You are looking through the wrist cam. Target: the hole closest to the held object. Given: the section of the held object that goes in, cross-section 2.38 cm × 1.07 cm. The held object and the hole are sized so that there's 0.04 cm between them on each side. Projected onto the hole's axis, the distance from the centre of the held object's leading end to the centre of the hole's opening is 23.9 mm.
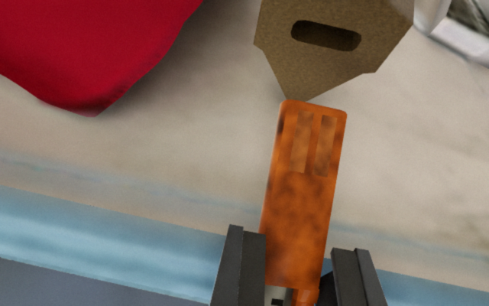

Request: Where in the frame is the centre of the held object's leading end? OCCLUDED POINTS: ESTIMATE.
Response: [314, 107]
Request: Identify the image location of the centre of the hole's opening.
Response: [325, 36]
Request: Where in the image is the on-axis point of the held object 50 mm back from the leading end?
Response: [290, 247]
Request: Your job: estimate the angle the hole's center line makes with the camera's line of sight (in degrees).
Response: 51°
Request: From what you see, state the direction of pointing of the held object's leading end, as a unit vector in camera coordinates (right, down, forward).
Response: [0.18, -0.98, 0.06]
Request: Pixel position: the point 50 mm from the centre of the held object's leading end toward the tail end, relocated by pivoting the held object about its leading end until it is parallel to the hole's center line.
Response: [293, 248]
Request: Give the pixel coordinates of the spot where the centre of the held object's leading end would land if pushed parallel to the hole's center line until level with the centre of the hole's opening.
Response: [322, 51]
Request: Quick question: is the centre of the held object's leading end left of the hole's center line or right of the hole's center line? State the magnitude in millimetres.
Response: 0 mm
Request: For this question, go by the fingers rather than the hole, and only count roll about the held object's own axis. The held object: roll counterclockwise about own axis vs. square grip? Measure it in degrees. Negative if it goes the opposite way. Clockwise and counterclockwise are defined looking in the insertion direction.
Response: -6
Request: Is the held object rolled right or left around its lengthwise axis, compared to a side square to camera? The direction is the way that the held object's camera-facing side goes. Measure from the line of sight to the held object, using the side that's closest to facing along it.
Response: Right
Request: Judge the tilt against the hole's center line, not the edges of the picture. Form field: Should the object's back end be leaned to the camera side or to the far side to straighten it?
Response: The back end should be leaned 18° to the camera side.
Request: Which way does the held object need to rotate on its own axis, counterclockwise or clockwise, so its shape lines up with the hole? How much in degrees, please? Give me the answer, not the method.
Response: Counterclockwise, 8°
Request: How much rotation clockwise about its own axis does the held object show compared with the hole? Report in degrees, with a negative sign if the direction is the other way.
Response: +8
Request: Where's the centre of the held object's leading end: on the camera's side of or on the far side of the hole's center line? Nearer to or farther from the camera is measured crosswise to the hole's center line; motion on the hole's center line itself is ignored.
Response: Far side
